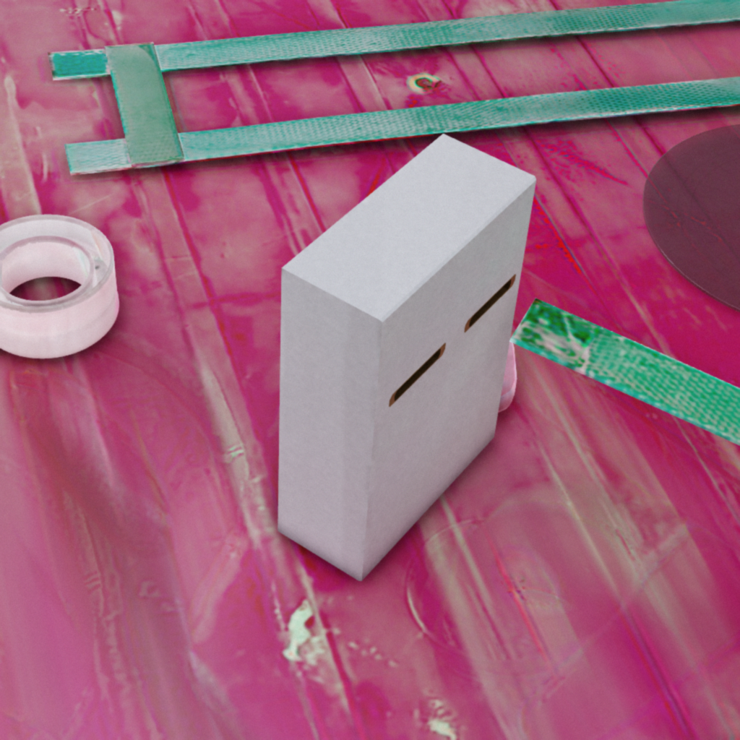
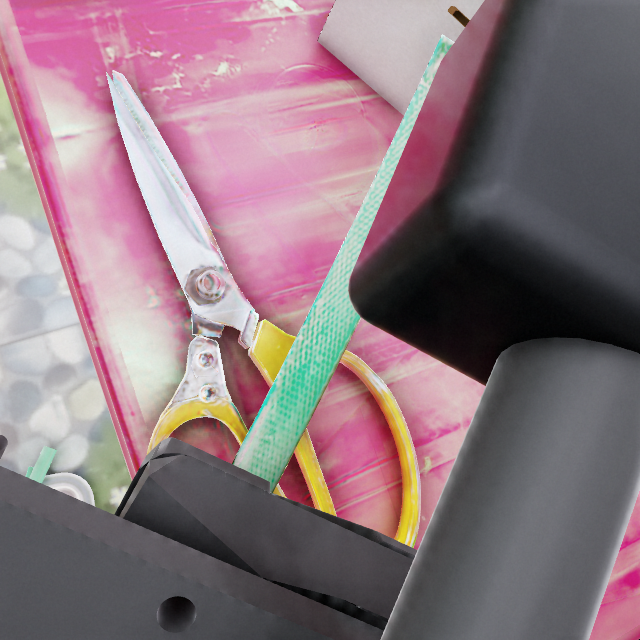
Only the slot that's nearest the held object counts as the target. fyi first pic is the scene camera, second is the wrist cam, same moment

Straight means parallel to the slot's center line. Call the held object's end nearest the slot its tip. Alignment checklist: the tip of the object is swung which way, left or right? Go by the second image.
left

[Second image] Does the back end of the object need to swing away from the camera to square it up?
No
